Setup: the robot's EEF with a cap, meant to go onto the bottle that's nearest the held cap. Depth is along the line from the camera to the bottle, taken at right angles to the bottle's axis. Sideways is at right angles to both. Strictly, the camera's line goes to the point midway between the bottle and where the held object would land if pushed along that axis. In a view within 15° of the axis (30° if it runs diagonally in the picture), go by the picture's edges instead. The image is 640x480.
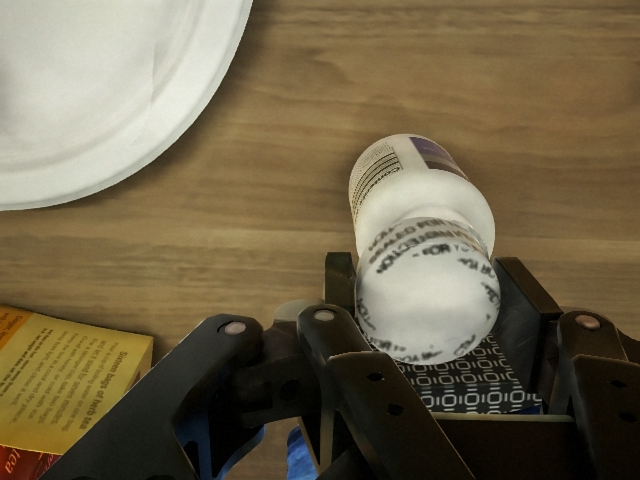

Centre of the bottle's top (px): (438, 266)
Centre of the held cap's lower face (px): (420, 275)
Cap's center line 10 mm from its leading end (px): (426, 292)
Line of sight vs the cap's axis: 31 degrees
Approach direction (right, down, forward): [0.00, -0.38, 0.92]
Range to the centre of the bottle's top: 17.9 cm
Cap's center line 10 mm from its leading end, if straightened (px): (426, 291)
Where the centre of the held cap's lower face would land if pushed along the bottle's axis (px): (417, 266)
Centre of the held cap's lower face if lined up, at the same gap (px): (441, 275)
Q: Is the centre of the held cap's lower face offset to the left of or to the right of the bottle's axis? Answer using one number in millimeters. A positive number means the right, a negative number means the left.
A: -5.6
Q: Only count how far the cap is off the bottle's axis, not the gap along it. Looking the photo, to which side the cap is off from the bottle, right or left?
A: Left
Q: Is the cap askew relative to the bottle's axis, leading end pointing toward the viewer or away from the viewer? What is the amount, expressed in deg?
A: 3 degrees toward
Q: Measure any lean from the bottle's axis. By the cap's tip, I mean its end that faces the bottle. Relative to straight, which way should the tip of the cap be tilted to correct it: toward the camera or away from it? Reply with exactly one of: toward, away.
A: away
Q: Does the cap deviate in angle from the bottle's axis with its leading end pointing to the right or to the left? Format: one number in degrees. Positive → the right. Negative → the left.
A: 1
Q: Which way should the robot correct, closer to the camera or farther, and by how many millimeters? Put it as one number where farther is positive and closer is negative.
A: +2.6 mm
